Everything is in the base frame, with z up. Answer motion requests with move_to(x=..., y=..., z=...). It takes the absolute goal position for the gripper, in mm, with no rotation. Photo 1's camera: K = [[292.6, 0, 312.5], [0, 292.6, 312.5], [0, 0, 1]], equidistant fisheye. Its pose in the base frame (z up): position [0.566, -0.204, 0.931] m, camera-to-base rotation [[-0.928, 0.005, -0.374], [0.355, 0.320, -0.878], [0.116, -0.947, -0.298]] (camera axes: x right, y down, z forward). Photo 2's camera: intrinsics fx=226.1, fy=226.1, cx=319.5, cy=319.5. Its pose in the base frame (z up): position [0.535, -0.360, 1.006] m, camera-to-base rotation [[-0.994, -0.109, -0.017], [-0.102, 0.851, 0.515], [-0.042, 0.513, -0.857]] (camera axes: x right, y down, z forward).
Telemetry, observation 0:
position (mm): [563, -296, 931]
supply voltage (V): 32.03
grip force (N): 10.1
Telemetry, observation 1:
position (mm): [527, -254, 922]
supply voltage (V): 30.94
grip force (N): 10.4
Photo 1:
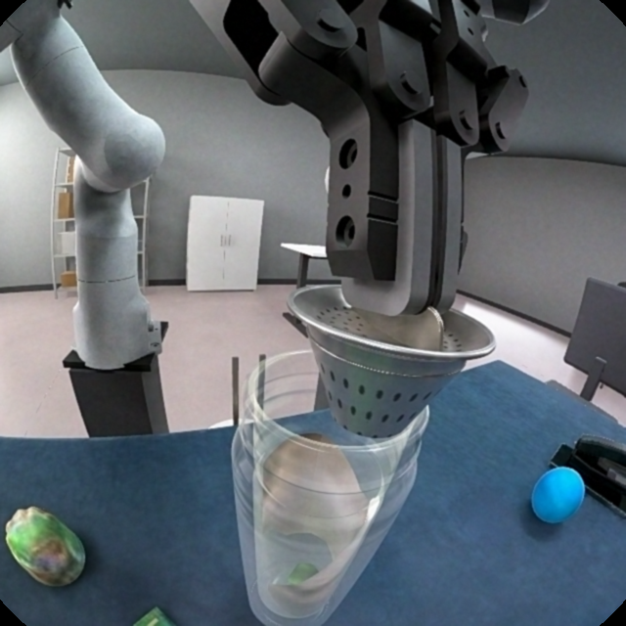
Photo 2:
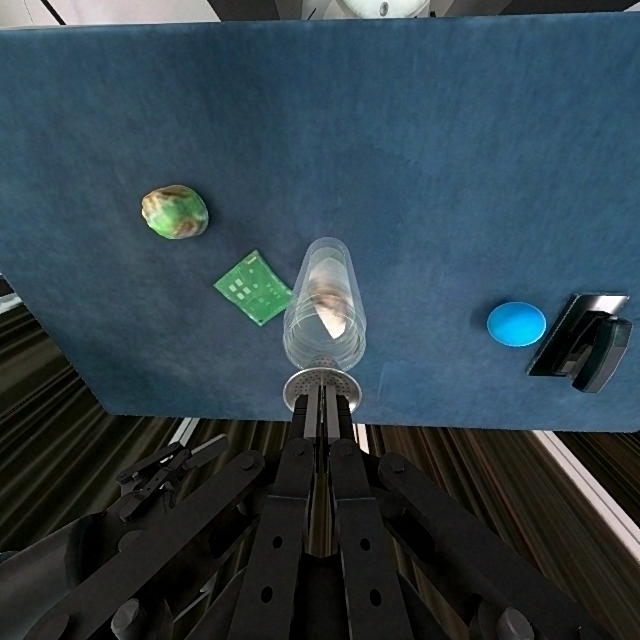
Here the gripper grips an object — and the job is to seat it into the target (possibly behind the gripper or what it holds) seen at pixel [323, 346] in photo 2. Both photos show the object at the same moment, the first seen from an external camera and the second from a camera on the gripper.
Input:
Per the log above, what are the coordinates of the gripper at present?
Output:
[527, -254, 922]
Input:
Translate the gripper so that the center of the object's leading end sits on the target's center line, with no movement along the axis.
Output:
move_to(x=528, y=-270, z=922)
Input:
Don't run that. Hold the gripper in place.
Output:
move_to(x=527, y=-254, z=922)
